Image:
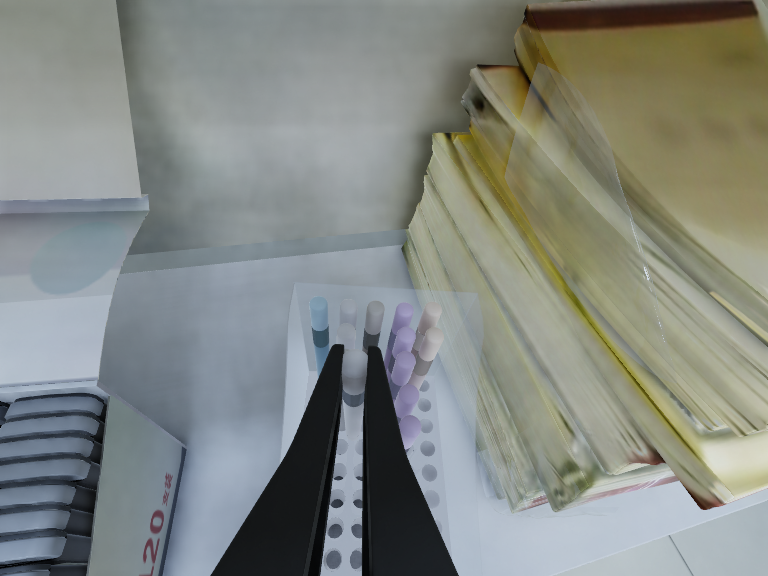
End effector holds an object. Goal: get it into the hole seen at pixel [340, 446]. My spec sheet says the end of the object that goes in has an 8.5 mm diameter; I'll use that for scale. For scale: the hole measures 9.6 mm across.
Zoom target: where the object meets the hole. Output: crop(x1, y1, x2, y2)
crop(290, 390, 390, 490)
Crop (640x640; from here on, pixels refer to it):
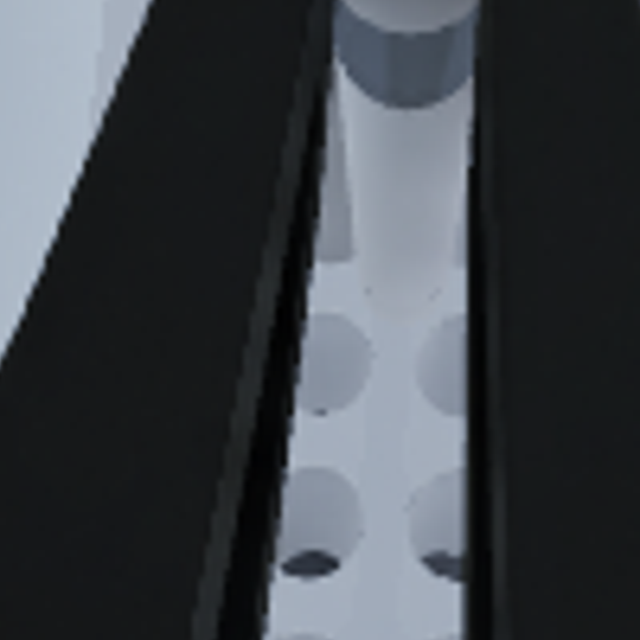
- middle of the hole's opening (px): (321, 361)
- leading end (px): (403, 278)
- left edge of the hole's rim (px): (270, 359)
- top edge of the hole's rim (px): (325, 307)
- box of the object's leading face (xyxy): [358, 230, 448, 326]
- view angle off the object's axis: 8 degrees
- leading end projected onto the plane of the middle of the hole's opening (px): (400, 301)
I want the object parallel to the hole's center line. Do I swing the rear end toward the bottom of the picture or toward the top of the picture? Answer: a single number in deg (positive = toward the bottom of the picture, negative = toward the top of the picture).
-8
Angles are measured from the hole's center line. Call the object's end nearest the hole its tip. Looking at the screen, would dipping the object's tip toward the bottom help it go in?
Yes
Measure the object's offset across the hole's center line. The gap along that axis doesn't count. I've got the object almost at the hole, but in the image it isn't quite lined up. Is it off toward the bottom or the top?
top
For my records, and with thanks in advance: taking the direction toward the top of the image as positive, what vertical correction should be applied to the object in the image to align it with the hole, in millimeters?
-6 mm
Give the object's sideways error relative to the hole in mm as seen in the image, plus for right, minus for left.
+7 mm
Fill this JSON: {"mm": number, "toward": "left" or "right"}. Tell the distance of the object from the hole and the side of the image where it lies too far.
{"mm": 7, "toward": "right"}
